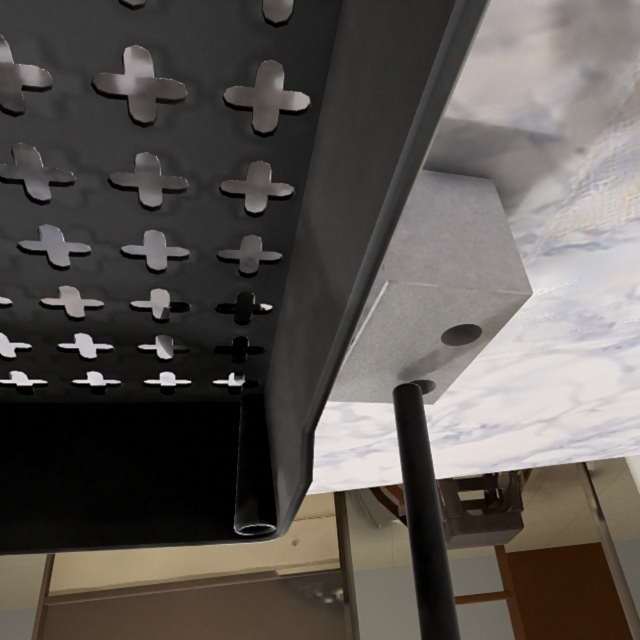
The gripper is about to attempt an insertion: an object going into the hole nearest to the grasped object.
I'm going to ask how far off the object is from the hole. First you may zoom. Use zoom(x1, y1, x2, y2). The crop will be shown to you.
zoom(290, 330, 490, 530)
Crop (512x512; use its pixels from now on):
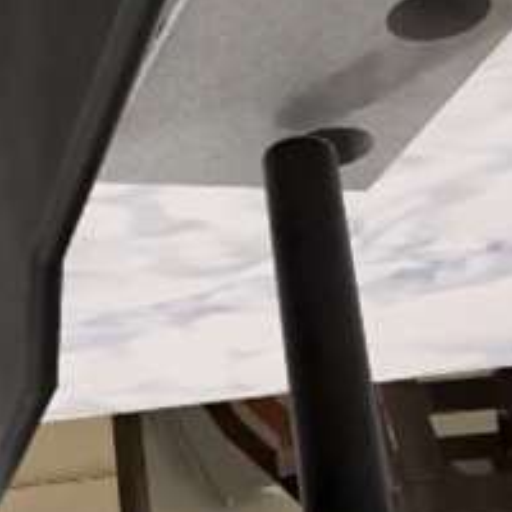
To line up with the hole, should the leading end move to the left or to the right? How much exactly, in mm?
5.1 mm right
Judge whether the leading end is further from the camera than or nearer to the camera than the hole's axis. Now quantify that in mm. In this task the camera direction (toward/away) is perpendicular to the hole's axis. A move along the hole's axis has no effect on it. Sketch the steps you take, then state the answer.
Leading end at (298, 155), hole at (328, 148)
Gap along the axis ≈ 6.5 mm
Pushed straight in, it lands at (291, 119)
Its miss has a component of 35.0 px nearer to the camera
Scale that way ≈ 2.68 px/mm
Offset = 35.0 / 2.68 = 13.1 mm
Final answer: 13.1 mm nearer
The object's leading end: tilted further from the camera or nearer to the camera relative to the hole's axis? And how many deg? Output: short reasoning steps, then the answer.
If it were straight, the object would be seen about 64° from end-on
It's seen about 57° from end-on
Its rear end leans 64 - 57 = 7° nearer to the camera, so its leading end points further from the camera
Final answer: 7 deg further
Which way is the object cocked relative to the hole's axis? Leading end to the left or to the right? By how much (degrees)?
2 deg right
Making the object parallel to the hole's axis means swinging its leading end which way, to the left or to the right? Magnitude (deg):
2 deg left
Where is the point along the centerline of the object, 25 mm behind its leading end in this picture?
(317, 296)
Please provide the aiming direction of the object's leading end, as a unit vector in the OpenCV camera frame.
[-0.02, -0.76, 0.65]
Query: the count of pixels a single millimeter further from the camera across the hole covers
2.6
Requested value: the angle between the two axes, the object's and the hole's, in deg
8
